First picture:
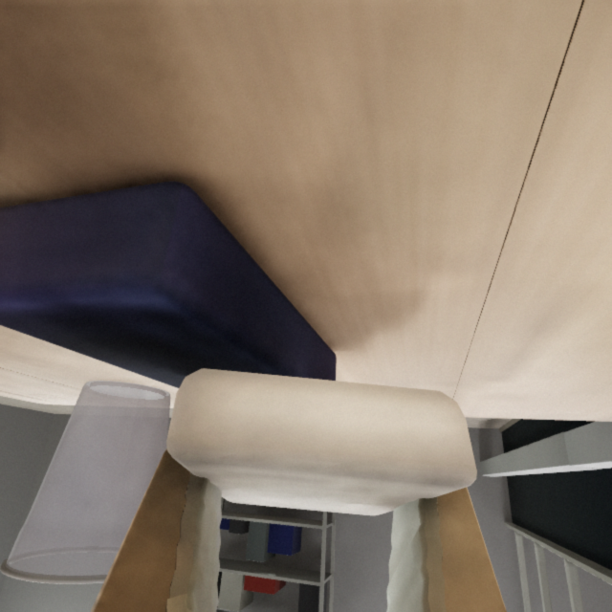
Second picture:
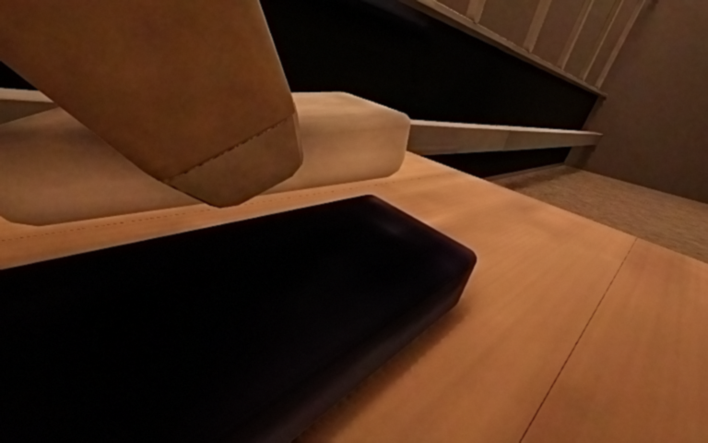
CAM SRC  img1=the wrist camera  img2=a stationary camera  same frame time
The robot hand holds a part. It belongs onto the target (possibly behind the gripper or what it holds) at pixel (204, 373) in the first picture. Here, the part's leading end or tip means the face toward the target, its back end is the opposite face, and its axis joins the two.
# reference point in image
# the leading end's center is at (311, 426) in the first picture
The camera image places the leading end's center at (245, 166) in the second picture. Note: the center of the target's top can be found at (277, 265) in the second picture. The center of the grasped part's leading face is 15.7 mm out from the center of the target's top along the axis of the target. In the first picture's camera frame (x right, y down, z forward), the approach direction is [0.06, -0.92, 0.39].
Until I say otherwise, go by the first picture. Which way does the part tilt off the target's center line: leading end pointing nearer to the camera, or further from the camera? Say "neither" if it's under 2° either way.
further

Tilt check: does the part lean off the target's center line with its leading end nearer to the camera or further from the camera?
further

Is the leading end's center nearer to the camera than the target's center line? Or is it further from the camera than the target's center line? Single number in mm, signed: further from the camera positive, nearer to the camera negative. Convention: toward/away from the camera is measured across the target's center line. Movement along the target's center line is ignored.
-10

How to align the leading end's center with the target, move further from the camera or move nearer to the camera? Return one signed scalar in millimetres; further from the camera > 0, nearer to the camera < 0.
10

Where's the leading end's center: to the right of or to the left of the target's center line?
right

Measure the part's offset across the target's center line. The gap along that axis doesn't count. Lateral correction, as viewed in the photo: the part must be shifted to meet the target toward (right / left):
Left

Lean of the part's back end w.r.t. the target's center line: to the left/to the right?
left

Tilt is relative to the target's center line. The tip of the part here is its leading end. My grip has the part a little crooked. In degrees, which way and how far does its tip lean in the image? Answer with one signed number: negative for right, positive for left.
-2°

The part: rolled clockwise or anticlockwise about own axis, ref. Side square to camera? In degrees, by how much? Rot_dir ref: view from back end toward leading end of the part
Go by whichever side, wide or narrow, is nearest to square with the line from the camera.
clockwise, 2°

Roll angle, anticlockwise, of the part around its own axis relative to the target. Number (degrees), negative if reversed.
-20
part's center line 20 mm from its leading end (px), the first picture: (306, 496)
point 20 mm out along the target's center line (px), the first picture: (195, 434)
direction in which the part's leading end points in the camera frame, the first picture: [0.08, -0.85, 0.52]
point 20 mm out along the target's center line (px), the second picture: (278, 199)
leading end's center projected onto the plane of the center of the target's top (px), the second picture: (247, 206)
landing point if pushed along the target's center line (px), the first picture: (313, 377)

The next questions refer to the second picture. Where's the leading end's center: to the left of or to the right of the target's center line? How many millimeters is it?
left, 9 mm

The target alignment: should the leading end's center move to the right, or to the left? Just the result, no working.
right

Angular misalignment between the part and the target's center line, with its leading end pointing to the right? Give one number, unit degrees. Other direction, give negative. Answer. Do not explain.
8

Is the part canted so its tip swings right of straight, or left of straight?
Right
